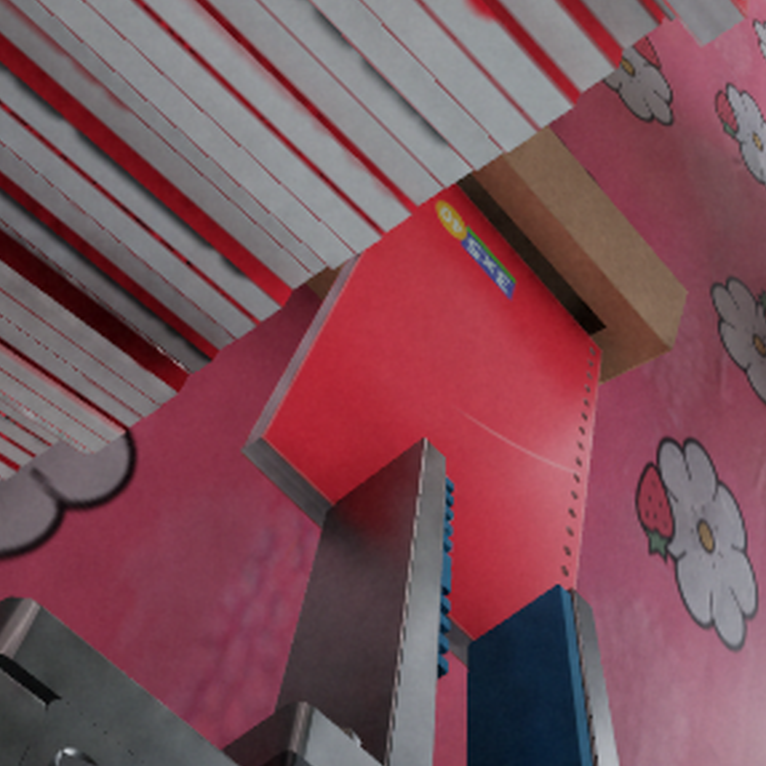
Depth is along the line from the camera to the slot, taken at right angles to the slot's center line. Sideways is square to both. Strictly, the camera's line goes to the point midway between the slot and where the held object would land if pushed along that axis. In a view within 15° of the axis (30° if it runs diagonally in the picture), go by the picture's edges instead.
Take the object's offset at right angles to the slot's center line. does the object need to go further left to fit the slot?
yes

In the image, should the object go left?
Yes

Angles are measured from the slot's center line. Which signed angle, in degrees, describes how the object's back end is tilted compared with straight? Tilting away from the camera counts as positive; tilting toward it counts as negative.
-8.8°

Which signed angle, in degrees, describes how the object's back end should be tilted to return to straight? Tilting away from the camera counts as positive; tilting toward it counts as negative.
+8.8°

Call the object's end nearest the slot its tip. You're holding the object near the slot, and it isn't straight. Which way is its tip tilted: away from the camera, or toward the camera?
away

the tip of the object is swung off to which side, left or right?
left

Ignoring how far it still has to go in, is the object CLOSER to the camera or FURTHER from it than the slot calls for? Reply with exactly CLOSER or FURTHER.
FURTHER
